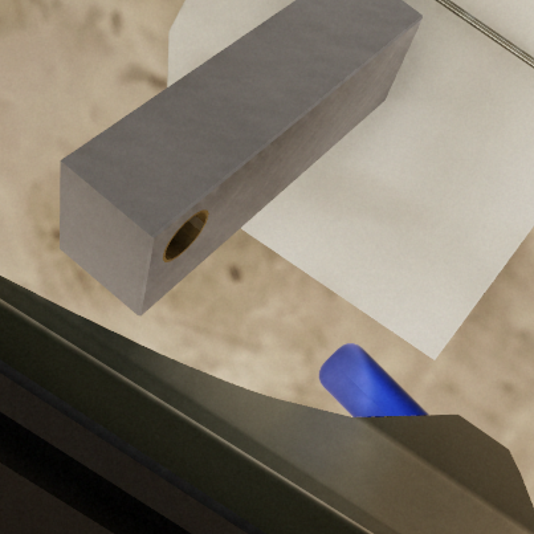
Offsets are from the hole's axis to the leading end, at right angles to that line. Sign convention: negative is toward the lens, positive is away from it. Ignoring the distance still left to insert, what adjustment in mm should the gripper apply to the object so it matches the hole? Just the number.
-2.7
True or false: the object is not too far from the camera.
False
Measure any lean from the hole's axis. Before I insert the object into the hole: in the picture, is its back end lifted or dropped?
Dropped
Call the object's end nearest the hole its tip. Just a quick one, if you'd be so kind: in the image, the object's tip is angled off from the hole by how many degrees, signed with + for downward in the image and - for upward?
-4°
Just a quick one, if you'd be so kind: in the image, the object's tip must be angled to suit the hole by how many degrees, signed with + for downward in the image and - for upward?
+4°
